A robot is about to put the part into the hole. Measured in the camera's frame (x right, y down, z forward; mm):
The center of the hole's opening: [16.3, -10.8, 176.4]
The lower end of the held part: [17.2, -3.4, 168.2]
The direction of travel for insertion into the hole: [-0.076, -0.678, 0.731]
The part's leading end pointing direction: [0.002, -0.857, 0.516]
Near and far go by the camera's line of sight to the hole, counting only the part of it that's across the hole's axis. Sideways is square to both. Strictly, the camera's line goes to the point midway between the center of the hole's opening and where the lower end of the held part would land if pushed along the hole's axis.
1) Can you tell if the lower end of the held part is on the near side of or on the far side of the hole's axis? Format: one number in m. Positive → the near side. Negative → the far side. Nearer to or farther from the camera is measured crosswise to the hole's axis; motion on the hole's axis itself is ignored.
+0.0002
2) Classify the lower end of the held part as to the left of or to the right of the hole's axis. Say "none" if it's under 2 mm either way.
none
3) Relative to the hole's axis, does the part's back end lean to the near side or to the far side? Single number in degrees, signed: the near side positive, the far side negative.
-15
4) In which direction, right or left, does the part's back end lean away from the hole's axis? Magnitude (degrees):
Left, 8°
